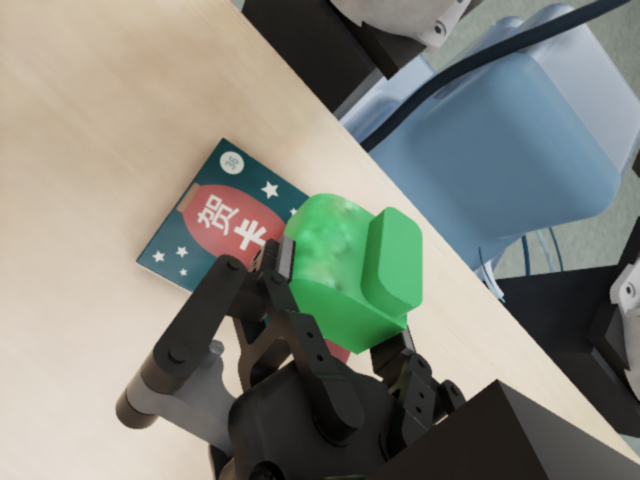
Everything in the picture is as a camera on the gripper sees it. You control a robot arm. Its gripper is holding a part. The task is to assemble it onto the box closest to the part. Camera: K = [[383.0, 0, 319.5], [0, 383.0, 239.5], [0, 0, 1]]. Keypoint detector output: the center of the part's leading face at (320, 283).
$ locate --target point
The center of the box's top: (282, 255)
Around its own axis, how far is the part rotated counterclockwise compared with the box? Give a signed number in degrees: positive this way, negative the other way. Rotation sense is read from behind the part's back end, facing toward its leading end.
1

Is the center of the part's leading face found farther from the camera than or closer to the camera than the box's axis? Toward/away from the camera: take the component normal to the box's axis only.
farther

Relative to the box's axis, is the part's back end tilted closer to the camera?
no

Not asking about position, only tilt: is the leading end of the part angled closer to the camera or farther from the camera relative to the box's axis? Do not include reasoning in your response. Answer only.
closer

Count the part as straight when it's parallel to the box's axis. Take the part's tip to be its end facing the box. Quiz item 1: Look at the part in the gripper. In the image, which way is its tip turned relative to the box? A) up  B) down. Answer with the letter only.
B

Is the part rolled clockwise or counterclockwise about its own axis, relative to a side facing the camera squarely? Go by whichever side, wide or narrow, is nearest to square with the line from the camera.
counterclockwise
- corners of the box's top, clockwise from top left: (222, 135), (392, 251), (342, 374), (134, 261)
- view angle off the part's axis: 44 degrees
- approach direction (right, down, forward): [-0.42, 0.19, 0.89]
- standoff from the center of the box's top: 36.2 mm
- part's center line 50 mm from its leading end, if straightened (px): (367, 274)
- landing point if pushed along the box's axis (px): (297, 288)
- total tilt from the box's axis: 24 degrees
